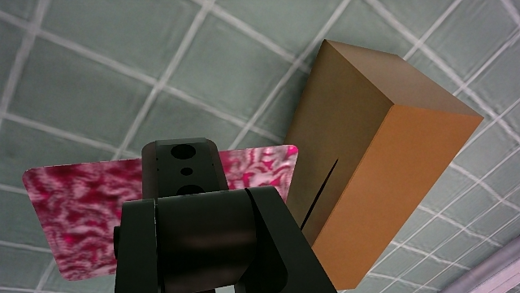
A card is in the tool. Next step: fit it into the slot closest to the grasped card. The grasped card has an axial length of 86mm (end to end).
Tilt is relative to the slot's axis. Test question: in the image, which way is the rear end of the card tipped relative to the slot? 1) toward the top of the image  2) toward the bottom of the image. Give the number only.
2
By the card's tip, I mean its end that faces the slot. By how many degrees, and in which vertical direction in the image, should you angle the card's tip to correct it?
8° down
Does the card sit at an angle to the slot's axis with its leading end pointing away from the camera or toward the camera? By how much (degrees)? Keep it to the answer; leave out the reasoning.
Toward, 5°
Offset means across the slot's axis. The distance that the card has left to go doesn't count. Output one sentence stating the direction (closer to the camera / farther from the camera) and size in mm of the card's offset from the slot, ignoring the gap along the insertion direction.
The card is 7 mm closer to the camera.
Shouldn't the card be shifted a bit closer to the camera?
No
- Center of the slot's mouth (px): (311, 207)
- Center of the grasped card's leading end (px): (286, 199)
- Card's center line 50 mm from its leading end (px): (159, 217)
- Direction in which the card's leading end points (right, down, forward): [0.95, -0.08, 0.30]
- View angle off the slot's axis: 60°
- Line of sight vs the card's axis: 69°
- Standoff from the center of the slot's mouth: 16 mm
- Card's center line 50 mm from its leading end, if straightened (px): (159, 196)
